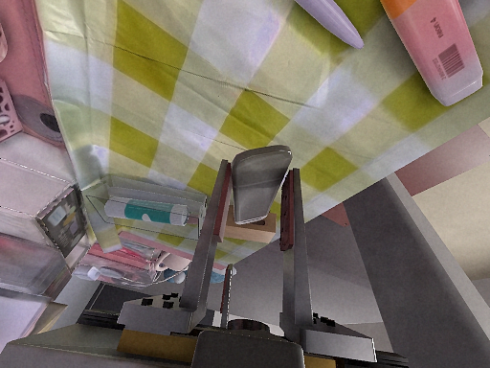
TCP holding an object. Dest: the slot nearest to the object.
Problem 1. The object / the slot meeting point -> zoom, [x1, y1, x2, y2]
[180, 140, 310, 270]
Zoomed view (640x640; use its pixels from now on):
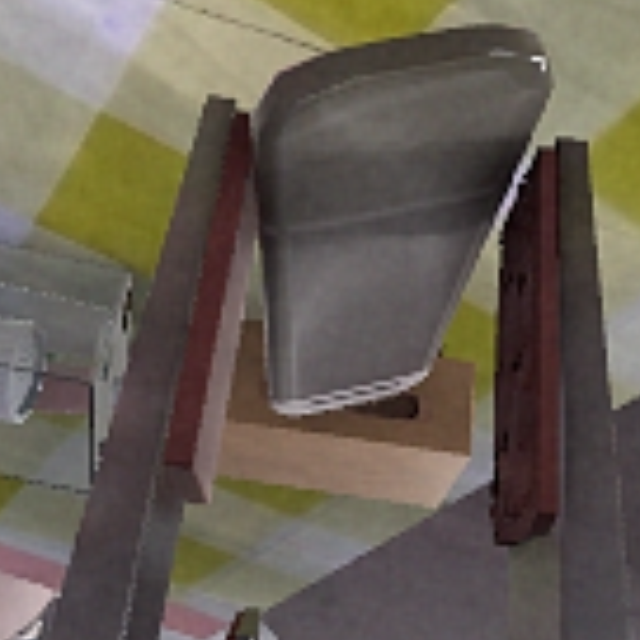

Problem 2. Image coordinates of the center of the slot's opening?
[346, 397]

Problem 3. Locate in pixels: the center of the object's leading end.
[346, 394]

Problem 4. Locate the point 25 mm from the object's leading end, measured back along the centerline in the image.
[354, 355]

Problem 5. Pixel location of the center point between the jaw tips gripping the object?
[386, 171]

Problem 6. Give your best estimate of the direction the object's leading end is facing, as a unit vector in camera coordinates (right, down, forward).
[-0.03, 0.47, 0.88]

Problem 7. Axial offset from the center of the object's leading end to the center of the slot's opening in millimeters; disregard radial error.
Hard to tell at this size: about 5 to 27 mm. A closer look would settle it.

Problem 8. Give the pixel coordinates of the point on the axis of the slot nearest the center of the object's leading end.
[350, 372]

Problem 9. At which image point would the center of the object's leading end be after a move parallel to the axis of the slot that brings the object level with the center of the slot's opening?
[342, 417]

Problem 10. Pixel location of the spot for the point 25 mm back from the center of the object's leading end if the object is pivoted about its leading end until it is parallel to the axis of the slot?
[353, 352]

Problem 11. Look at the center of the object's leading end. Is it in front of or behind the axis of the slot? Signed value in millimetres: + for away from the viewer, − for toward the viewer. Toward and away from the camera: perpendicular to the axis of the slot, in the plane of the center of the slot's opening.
-5.0

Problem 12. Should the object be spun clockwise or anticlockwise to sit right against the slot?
clockwise

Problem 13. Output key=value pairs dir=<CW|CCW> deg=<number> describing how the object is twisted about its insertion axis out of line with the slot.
dir=CCW deg=21

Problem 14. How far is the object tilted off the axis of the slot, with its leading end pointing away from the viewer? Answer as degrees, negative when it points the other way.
1
